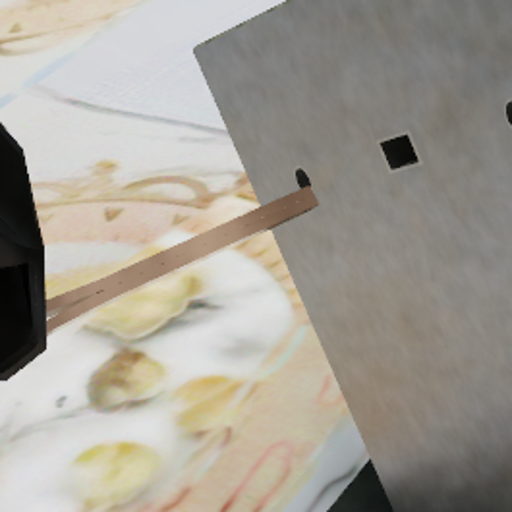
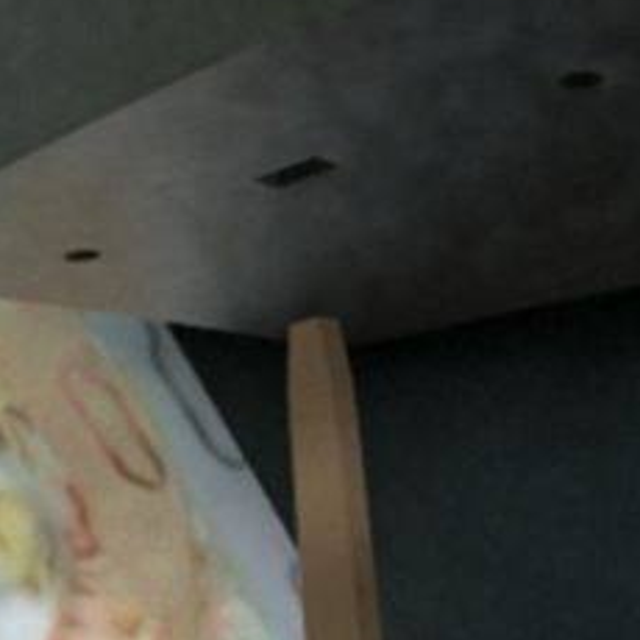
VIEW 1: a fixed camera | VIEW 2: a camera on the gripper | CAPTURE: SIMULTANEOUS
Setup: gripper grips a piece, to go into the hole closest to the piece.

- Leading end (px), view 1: (309, 198)
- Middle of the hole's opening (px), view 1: (399, 152)
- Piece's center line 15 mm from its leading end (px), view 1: (198, 249)
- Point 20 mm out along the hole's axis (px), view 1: (258, 213)
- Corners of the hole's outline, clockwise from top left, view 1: (379, 142), (407, 134), (419, 162), (391, 170)
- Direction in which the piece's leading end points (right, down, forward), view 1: [0.73, -0.43, 0.54]
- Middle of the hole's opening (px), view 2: (296, 173)
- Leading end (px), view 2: (313, 322)
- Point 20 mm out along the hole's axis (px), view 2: (320, 401)
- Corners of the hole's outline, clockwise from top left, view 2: (249, 180), (315, 156), (343, 165), (277, 188)
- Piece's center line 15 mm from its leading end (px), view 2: (330, 500)
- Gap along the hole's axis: 13.1 mm
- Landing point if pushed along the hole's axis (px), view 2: (297, 176)
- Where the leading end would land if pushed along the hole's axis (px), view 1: (399, 158)
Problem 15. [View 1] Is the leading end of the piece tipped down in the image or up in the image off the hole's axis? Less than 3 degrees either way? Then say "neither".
neither
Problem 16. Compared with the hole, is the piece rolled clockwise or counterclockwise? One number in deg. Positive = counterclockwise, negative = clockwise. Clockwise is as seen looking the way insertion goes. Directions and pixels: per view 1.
8
